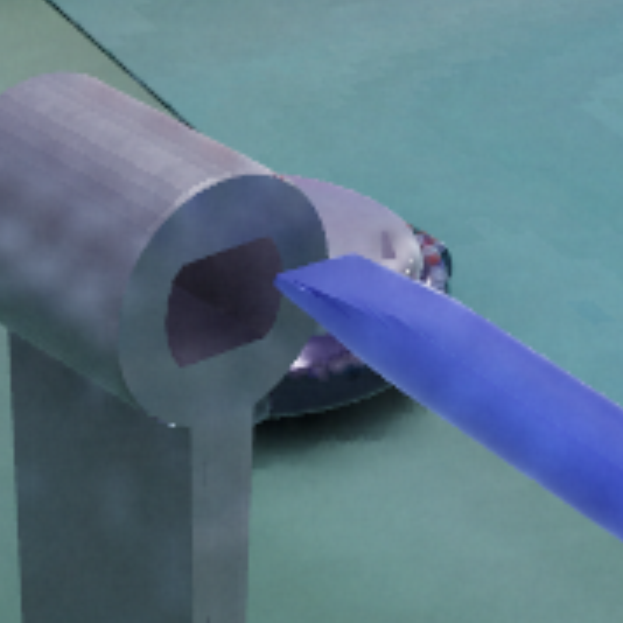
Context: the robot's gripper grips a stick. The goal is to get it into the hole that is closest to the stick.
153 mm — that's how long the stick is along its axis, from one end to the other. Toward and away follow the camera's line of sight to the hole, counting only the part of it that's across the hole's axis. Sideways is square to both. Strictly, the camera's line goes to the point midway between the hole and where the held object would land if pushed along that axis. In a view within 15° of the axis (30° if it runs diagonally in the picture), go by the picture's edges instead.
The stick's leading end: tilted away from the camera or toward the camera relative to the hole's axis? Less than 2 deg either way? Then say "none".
none
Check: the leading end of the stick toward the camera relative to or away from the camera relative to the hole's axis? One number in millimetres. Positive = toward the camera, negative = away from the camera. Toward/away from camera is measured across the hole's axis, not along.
-4.5
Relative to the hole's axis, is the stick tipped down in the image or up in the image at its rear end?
down
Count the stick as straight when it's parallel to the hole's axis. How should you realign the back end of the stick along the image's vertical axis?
Tilt it up
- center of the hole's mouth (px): (225, 301)
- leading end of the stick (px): (312, 267)
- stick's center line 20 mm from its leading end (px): (469, 371)
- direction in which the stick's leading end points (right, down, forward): [-0.56, -0.38, 0.73]
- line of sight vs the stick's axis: 46.8 deg
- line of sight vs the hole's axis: 45.9 deg
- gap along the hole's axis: 2.4 mm
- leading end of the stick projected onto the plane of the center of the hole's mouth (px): (293, 257)
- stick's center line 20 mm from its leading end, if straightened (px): (477, 357)
